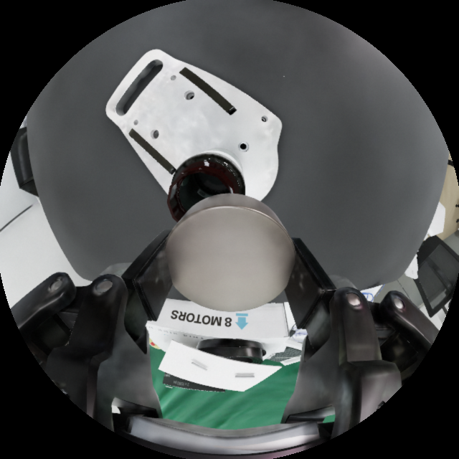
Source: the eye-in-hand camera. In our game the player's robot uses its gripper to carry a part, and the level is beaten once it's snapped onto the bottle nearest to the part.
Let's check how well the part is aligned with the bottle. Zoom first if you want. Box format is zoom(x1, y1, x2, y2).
zoom(140, 80, 350, 290)
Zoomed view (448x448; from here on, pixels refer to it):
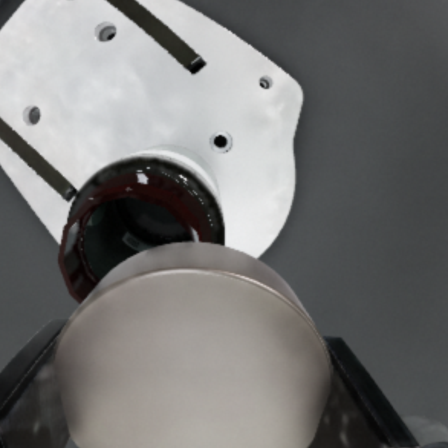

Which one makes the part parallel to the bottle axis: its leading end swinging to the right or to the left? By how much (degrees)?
1° left

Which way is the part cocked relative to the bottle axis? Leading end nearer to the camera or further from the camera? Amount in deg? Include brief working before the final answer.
Leading end at (192, 359)
10 mm back along its center line: (191, 386)
If it were straight, that would be at (190, 390)
The difference has a component of 3.9 px nearer to the camera
At about 3.62 px/mm, that's 3.9 / 3.62 = 1.1 mm
Its rear end leans asin(1.1 / 10) = 6° that way, so its leading end points further from the camera
Answer: 6° further

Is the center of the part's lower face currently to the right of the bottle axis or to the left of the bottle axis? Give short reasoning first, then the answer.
Leading end at (192, 359), bottle at (128, 265)
Gap along the axis ≈ 36.8 mm
Pushed straight on, it lands at (197, 287)
Its miss has a component of 73.1 px to the right
Scale that way ≈ 3.15 px/mm
Offset = 73.1 / 3.15 = 23.2 mm
Answer: Right

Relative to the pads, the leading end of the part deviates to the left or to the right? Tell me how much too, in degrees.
1° right

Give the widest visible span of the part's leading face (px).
232

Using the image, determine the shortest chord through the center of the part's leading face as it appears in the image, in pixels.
200

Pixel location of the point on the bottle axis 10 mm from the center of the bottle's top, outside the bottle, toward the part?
(121, 279)

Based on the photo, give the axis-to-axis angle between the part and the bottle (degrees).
6
